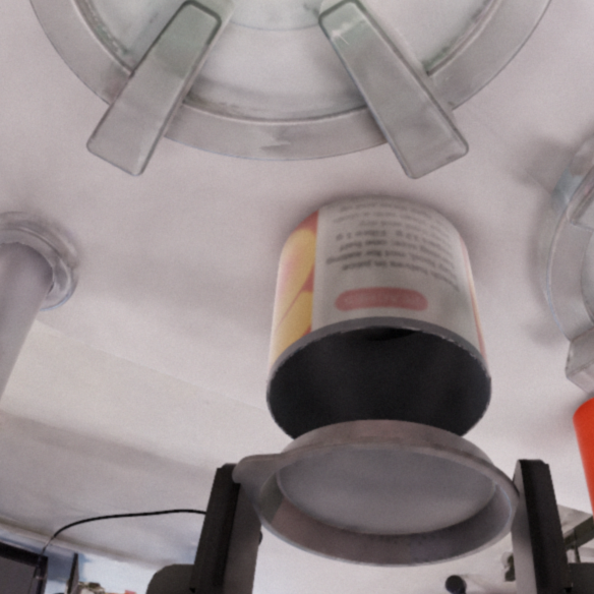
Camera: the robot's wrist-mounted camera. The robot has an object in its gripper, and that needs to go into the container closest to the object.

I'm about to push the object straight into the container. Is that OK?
No. Tilt the object's rear end 5 deg right, pivoting on its leading end. Shift the object 0.5 mm left. Then push it straight in.
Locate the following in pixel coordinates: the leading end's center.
[385, 485]
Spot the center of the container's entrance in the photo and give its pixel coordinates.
[379, 404]
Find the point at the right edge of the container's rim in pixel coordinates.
[488, 399]
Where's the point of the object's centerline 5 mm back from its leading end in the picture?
[384, 502]
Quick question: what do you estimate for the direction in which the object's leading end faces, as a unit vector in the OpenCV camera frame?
[0.04, -0.75, 0.66]
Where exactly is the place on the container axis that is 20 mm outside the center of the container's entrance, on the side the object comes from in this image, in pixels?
[382, 467]
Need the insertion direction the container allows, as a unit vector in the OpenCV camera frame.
[-0.05, -0.77, 0.64]
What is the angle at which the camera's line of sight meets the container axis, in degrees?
54
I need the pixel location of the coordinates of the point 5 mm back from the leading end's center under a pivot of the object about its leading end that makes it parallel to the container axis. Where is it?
[386, 503]
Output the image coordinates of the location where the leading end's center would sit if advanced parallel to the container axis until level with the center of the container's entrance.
[381, 404]
